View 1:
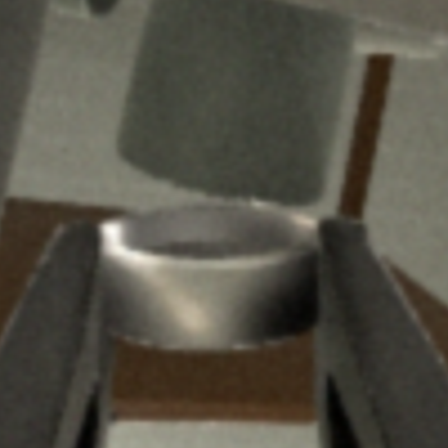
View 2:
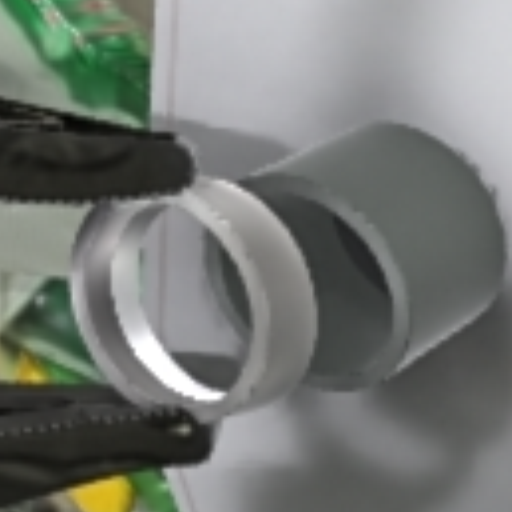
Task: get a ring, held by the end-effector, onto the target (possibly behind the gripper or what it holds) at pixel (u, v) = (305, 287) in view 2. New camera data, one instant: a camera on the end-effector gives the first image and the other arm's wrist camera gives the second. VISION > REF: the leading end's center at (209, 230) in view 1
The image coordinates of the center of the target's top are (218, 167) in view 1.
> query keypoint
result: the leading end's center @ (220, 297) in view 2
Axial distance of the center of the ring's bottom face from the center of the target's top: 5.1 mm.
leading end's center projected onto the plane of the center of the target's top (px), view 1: (219, 184)
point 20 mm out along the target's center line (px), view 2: (190, 353)

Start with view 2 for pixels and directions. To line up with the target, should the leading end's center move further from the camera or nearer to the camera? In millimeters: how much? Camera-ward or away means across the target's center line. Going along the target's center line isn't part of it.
nearer, 6.5 mm

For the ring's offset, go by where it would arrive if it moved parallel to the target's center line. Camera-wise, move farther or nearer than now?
Nearer
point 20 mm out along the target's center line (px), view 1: (183, 335)
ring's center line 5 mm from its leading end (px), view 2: (186, 302)
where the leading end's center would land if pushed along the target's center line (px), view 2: (248, 281)

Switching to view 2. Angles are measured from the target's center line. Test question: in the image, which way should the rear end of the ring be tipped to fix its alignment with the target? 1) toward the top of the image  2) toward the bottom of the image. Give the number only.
2
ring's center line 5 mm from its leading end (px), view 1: (209, 277)
